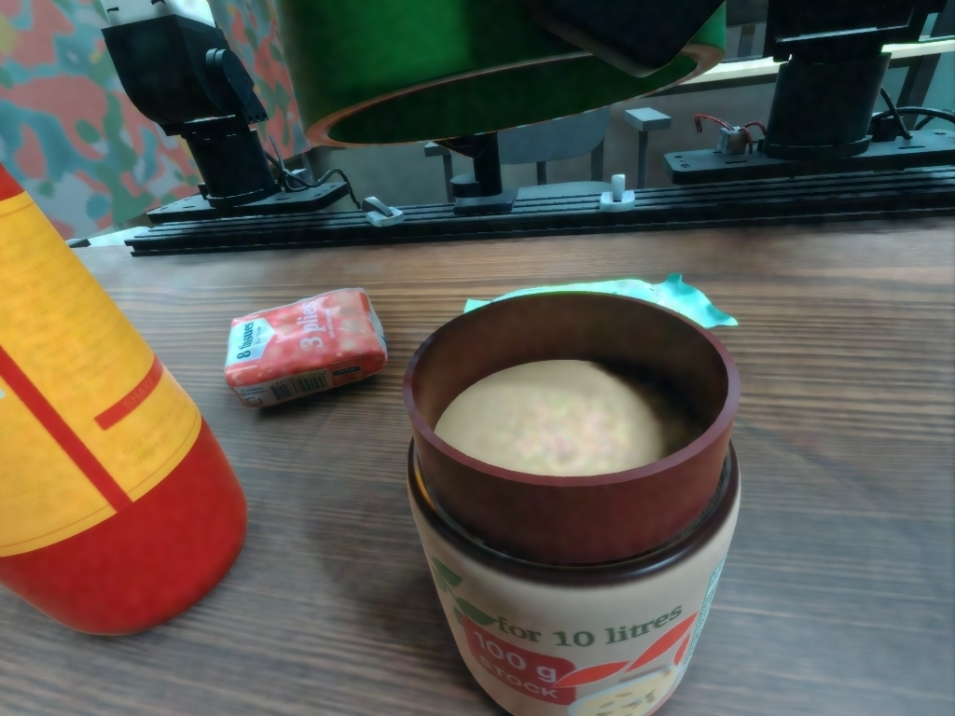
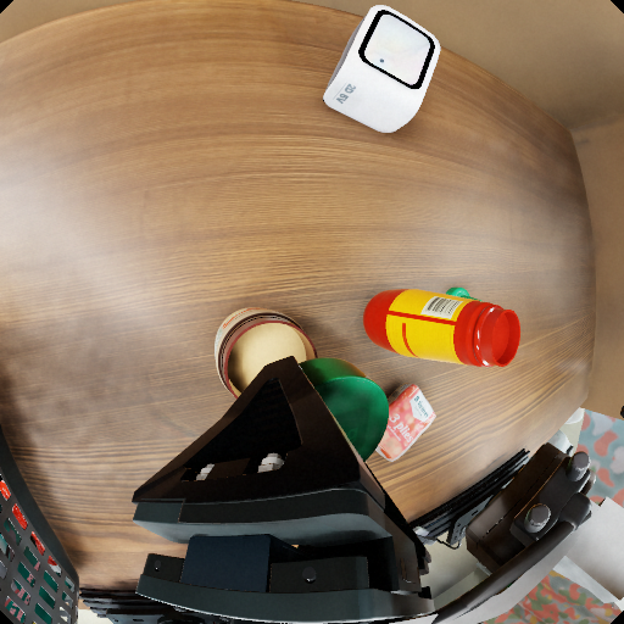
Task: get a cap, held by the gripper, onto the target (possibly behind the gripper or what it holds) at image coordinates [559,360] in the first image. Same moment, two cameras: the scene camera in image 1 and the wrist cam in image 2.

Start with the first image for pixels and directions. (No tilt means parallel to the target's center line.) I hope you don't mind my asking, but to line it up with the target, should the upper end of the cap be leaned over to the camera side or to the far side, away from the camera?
Camera side

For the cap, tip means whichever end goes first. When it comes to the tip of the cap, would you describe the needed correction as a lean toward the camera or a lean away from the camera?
Away

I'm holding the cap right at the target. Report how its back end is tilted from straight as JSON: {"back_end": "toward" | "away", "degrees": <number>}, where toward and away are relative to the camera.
{"back_end": "away", "degrees": 12}

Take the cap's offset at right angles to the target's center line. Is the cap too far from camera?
Yes

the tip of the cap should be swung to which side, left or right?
left

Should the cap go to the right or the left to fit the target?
It should go to the right.

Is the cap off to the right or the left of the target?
It's off to the left.

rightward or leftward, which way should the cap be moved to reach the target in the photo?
rightward
